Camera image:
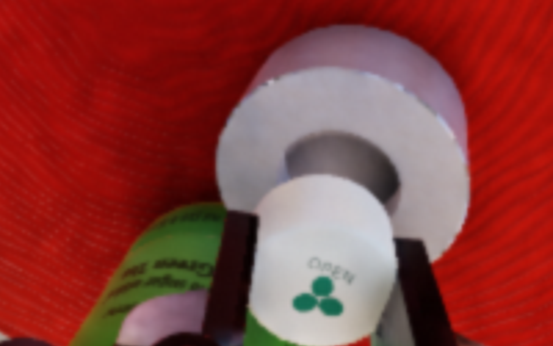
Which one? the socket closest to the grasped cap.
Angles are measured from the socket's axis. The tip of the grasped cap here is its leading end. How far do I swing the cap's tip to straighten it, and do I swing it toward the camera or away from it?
5°, toward the camera
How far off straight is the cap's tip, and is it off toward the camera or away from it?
5°, away from the camera
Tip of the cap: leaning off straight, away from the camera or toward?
Away
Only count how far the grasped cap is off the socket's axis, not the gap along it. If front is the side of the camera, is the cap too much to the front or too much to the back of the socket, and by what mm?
Too much to the front, 2.9 mm.
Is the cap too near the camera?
Yes
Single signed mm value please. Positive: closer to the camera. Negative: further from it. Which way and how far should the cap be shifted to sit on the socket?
-2.9
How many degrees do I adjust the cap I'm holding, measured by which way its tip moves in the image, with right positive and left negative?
11°
